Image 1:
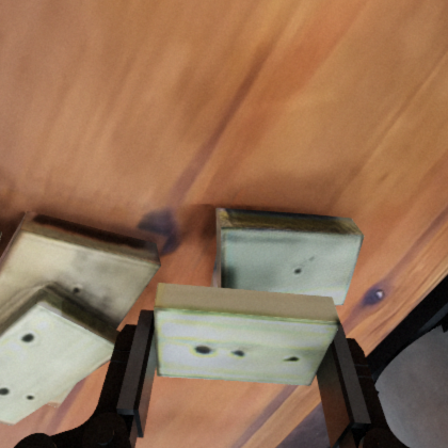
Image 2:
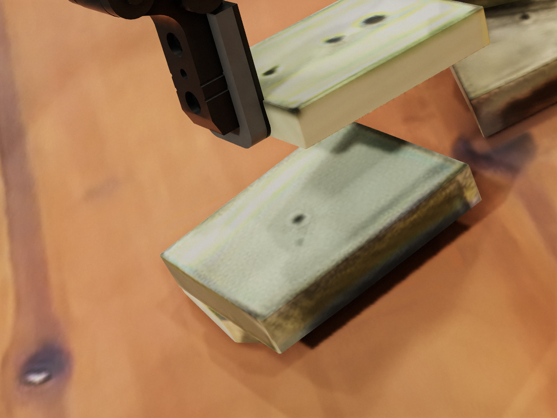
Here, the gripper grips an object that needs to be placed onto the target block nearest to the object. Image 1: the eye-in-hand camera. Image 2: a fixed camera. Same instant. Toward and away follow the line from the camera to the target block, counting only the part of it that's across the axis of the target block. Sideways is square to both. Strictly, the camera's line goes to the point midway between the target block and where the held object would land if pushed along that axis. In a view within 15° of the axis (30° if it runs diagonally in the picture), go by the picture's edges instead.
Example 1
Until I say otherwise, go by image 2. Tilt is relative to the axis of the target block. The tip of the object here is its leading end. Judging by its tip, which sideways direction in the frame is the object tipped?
Left
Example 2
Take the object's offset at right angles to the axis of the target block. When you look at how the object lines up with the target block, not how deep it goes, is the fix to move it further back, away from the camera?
No
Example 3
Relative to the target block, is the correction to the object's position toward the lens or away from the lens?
Toward the lens
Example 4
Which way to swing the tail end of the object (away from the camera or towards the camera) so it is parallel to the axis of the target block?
Towards
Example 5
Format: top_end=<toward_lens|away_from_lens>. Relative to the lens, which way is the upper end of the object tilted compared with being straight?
top_end=away_from_lens
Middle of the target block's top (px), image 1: (290, 271)
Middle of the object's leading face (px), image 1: (238, 325)
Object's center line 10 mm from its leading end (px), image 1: (238, 349)
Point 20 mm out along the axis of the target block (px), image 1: (308, 303)
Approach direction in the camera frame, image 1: [-0.20, -0.51, 0.84]
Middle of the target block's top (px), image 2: (309, 210)
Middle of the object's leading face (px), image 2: (346, 77)
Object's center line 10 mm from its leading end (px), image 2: (338, 43)
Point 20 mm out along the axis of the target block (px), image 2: (284, 159)
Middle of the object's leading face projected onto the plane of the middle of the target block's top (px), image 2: (369, 134)
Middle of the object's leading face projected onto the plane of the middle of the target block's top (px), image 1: (226, 287)
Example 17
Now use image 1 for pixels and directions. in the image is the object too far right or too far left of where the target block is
too far left
